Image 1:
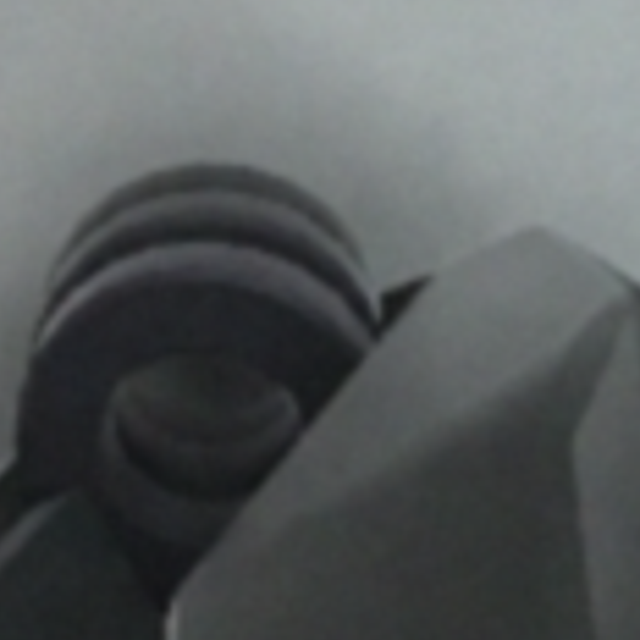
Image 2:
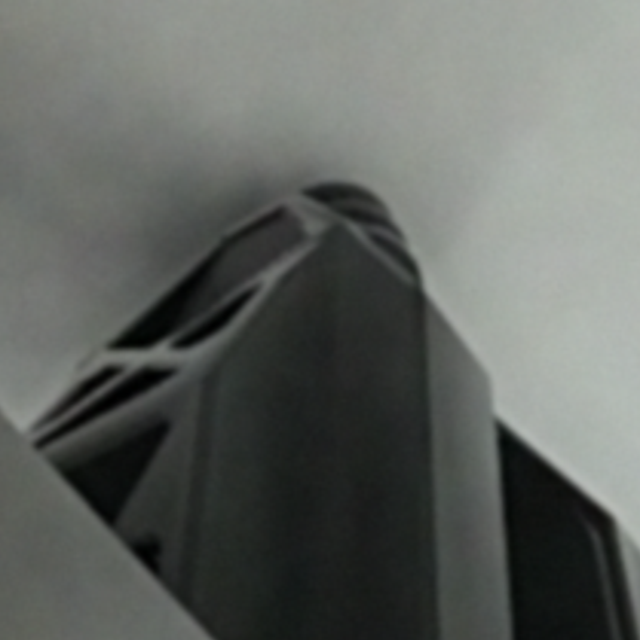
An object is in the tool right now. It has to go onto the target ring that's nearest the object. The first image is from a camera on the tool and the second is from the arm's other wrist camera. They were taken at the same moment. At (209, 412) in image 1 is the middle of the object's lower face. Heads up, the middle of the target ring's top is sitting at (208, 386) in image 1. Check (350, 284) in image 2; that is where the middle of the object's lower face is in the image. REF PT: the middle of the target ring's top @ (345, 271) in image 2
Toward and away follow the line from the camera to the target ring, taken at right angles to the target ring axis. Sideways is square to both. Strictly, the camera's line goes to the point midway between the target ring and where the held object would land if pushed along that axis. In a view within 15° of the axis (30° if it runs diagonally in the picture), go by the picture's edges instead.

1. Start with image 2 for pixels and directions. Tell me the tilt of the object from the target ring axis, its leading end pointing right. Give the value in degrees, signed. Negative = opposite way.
1

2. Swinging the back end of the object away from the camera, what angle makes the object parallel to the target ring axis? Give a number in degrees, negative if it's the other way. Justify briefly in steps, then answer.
Leading end at (350, 284)
10 mm back along its center line: (375, 352)
If it were straight, that would be at (382, 360)
The difference has a component of 10.1 px closer to the camera
At about 12.91 px/mm, that's 10.1 / 12.91 = 0.8 mm
Its back end leans asin(0.8 / 10) = 5° that way, so its leading end points farther from the camera
Answer: 5
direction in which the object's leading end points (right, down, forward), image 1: [0.07, -0.24, 0.97]
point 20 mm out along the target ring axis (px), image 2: (412, 430)
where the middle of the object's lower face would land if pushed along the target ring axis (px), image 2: (345, 272)
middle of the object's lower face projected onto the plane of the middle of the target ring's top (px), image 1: (211, 387)
